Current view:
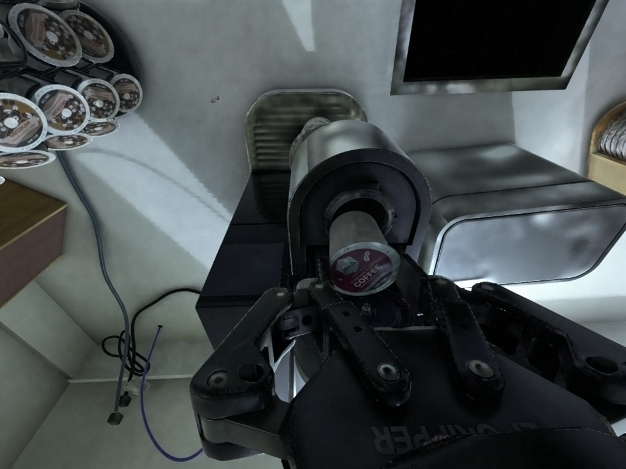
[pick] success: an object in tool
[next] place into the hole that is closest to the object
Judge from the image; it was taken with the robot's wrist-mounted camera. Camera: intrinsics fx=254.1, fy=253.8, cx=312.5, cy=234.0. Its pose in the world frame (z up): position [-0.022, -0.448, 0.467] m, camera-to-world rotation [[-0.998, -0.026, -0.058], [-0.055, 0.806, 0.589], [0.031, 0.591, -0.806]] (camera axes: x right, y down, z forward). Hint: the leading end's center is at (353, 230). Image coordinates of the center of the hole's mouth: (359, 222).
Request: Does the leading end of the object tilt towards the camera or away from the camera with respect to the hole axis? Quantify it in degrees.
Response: 1° towards

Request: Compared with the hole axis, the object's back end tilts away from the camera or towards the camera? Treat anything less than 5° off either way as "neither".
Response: neither

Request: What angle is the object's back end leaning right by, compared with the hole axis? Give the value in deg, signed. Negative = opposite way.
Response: -1

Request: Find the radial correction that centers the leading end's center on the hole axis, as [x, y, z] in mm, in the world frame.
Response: [-6.4, -2.2, 0.0]

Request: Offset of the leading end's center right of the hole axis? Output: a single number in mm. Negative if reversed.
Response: -6.8

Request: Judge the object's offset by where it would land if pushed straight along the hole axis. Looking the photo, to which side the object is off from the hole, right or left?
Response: Left

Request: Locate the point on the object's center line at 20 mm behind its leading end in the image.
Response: (357, 246)

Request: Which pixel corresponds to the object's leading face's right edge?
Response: (376, 223)

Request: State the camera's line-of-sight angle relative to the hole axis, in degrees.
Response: 36

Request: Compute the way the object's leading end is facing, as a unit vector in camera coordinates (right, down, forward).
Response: [-0.02, -0.61, 0.79]

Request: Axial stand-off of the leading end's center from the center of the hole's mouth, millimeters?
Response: 7.6 mm

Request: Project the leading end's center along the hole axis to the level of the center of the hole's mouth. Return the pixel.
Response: (351, 225)

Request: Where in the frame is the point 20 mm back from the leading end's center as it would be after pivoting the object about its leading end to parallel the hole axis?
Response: (357, 246)
